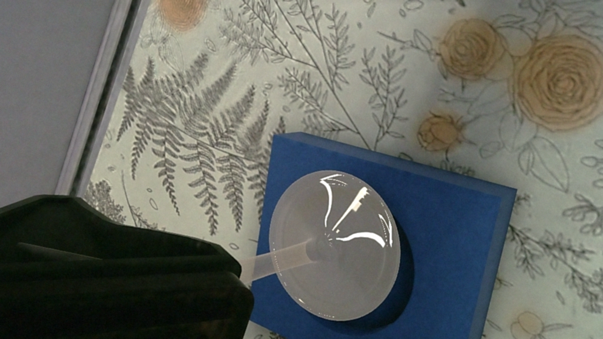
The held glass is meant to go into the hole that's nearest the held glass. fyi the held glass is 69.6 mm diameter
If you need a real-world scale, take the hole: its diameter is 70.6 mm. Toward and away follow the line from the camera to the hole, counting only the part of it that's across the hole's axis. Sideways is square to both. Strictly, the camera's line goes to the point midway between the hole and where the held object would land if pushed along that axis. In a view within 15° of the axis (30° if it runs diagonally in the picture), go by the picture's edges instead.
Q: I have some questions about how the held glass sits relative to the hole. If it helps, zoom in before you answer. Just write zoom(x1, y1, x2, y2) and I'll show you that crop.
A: zoom(200, 39, 500, 339)
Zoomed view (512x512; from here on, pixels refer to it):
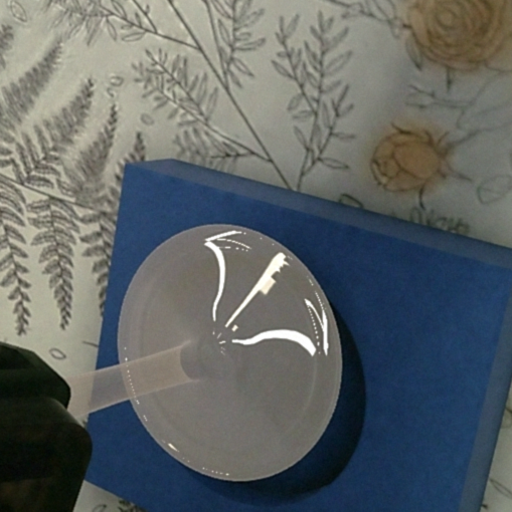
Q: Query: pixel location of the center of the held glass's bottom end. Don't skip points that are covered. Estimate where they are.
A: x=225, y=351
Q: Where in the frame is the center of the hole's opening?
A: x=245, y=380
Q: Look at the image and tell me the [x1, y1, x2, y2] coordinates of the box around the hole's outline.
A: [140, 253, 365, 505]
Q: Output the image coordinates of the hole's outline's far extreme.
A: x=152, y=421
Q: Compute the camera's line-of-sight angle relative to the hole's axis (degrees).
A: 33°
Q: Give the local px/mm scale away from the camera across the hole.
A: 3.1
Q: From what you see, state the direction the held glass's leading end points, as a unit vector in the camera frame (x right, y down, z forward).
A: [0.55, -0.05, 0.83]
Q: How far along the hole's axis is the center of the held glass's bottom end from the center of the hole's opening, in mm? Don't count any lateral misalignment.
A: 3.5 mm
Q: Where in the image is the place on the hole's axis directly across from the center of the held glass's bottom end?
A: x=238, y=383
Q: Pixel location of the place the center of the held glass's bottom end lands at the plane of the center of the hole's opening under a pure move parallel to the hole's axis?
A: x=231, y=349
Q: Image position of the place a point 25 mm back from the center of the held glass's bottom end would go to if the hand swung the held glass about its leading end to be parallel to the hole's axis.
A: x=175, y=372
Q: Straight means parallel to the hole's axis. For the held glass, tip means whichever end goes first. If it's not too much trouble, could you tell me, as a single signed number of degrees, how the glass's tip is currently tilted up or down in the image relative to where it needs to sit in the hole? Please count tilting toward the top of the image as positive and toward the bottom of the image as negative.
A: -3°
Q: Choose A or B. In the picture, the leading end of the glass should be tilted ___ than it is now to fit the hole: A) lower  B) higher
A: B
